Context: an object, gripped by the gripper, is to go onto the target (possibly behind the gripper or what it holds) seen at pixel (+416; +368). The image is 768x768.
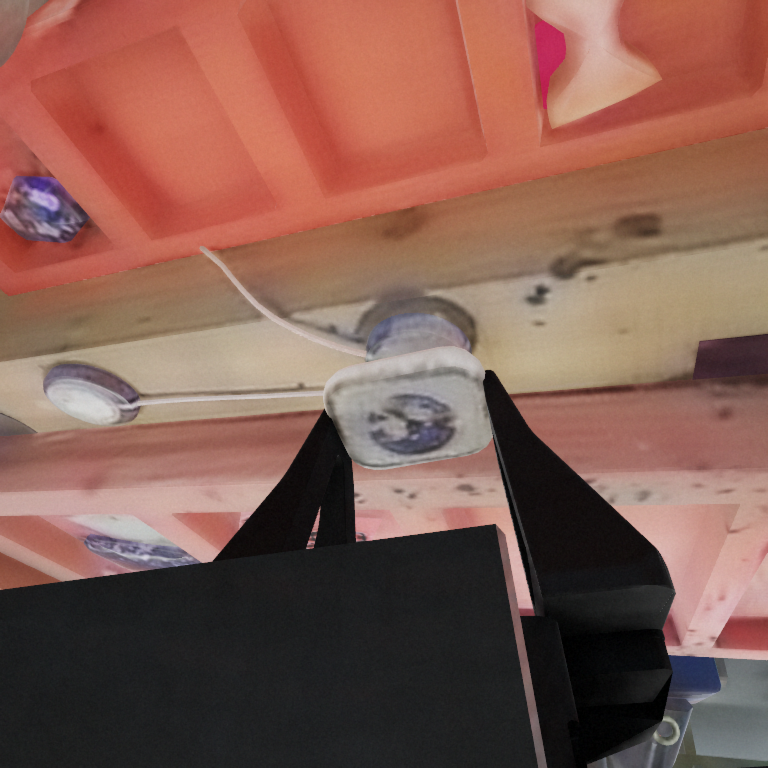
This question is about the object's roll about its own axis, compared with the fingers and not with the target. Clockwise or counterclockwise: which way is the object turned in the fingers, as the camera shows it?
counterclockwise

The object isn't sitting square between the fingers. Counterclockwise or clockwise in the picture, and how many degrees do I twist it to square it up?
Clockwise, 2°

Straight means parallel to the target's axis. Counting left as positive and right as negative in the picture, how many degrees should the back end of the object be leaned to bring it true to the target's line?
5°

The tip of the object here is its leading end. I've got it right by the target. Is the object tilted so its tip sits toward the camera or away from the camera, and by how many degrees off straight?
Tip away from the camera, 10°

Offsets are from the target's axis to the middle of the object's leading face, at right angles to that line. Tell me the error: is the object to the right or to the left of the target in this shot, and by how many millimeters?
To the left, 1 millimeter

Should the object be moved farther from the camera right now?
Yes

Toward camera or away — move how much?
9 mm away from the camera.
